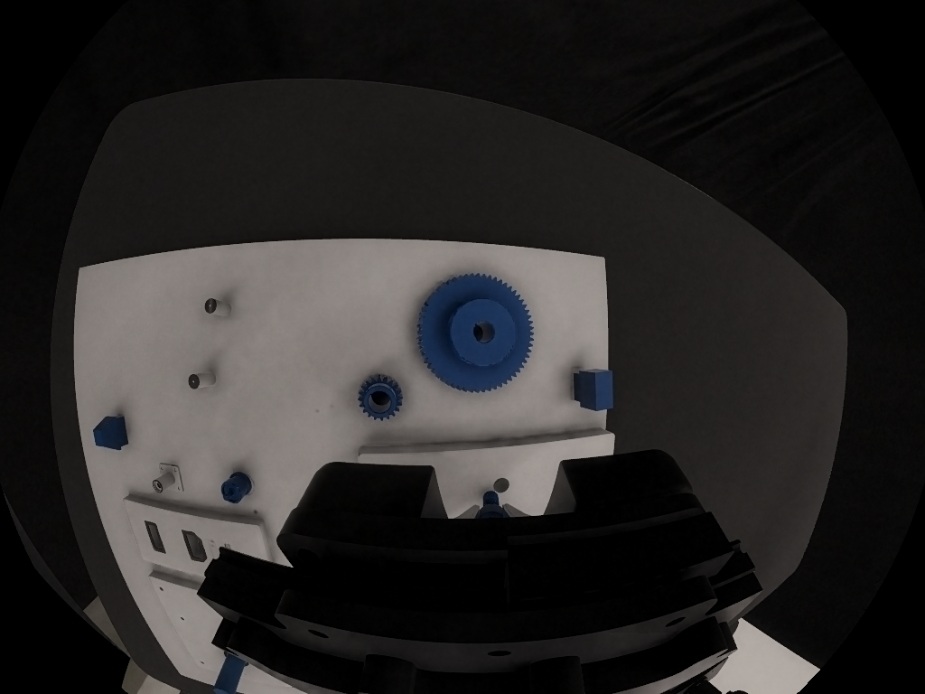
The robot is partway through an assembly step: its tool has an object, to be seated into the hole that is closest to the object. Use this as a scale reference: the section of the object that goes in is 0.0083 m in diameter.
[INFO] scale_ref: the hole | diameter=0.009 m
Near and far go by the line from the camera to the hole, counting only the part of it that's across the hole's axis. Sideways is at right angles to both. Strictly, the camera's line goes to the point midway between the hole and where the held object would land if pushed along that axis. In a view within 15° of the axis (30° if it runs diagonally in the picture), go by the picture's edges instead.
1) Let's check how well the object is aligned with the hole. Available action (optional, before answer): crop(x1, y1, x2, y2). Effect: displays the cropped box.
crop(430, 460, 530, 560)
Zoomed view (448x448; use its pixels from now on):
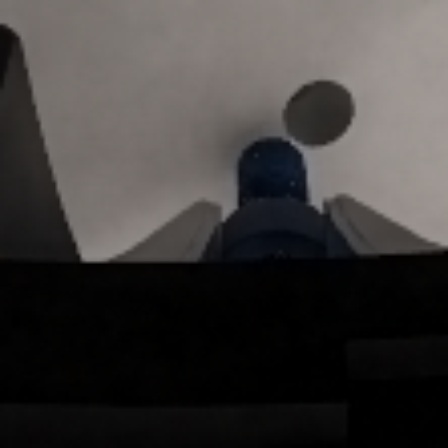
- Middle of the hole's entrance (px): (319, 114)
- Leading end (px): (270, 165)
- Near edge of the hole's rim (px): (300, 89)
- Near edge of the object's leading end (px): (252, 140)
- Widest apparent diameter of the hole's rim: 73 px
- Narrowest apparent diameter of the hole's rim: 62 px
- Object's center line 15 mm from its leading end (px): (273, 223)
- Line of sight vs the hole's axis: 30°
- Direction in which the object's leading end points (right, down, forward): [0.06, 0.00, 1.00]
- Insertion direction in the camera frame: [-0.21, 0.00, 0.98]
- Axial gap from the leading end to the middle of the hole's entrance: 3.5 mm
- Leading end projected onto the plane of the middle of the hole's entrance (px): (262, 154)
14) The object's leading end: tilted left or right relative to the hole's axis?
Right
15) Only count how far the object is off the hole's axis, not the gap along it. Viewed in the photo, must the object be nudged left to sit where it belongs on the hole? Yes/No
No
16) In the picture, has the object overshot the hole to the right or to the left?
It has overshot to the left.
